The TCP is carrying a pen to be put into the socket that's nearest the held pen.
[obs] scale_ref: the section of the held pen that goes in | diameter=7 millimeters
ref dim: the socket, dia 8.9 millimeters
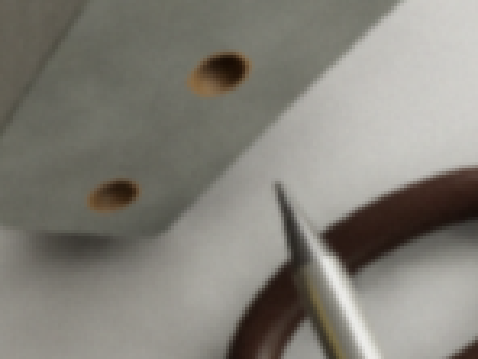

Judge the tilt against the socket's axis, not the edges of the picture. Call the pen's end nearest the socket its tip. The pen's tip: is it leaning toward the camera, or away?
toward
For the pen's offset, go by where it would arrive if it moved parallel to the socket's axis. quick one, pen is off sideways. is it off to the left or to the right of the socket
to the right
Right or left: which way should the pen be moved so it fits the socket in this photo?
left
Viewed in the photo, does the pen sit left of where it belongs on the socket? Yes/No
No
